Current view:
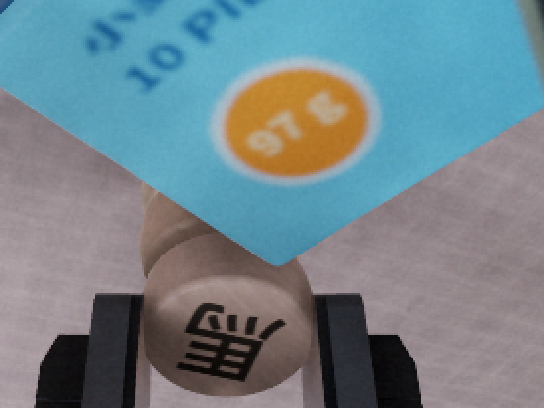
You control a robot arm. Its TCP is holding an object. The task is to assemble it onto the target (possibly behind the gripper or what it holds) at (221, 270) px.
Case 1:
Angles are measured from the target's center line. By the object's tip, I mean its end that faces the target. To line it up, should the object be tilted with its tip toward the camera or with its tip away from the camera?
Tilt it 9° with its tip toward the camera.
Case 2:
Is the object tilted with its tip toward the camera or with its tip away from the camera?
It's tilted 9° with its tip away from the camera.
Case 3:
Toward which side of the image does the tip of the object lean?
Right
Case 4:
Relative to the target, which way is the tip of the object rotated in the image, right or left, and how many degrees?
Right, 2 degrees
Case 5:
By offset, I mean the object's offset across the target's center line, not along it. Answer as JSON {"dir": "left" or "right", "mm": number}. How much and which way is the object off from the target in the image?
{"dir": "right", "mm": 1}
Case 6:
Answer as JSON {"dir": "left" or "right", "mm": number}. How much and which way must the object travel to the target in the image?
{"dir": "left", "mm": 1}
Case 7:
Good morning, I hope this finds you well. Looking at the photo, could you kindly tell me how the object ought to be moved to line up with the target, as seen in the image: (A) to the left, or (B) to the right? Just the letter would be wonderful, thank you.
A
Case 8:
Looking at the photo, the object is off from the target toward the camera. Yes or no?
Yes
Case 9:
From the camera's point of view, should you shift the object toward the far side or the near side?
The far side
